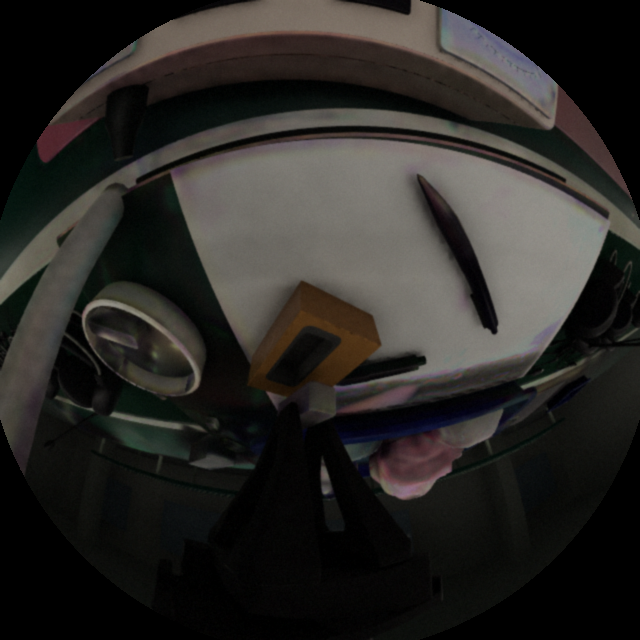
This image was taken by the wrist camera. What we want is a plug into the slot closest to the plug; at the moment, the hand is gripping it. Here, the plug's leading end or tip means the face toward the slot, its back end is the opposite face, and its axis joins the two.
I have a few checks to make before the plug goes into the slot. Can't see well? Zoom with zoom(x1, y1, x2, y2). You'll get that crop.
zoom(220, 290, 370, 440)
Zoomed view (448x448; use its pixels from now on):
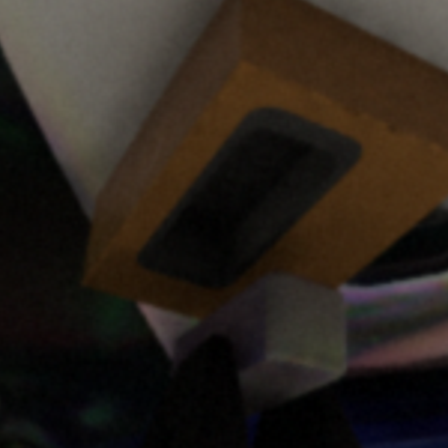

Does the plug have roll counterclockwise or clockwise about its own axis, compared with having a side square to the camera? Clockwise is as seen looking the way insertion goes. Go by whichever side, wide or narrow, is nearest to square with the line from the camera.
Clockwise

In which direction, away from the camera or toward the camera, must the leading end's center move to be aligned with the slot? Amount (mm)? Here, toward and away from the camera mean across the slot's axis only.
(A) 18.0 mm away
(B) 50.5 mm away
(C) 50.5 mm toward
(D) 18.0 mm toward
D

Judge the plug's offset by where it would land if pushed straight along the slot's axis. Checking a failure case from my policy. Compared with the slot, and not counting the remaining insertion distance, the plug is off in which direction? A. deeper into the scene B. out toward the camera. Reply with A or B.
A

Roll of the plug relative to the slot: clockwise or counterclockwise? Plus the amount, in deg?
Clockwise, 0.2°

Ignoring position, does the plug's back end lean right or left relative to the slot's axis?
Left

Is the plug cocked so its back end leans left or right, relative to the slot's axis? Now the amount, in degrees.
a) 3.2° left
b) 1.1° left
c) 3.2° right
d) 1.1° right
a

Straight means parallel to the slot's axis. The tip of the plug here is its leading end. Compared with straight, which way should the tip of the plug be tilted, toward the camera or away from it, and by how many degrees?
Away from the camera, 5.3°

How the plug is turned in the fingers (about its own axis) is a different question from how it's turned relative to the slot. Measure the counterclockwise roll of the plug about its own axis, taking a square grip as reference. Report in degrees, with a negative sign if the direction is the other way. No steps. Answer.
-0.6

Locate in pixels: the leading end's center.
(252, 312)

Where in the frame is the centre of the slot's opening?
(237, 213)

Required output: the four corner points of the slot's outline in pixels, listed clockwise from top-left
(254, 122), (347, 159), (226, 280), (146, 256)

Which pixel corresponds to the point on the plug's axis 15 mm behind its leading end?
(248, 393)

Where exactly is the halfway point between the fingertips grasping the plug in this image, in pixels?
(249, 363)

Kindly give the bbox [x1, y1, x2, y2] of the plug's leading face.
[174, 261, 347, 350]

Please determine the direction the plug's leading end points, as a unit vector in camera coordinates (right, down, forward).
[0.02, -0.74, 0.67]

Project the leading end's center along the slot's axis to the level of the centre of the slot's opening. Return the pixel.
(252, 272)

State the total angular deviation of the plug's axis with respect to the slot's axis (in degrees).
6.2°
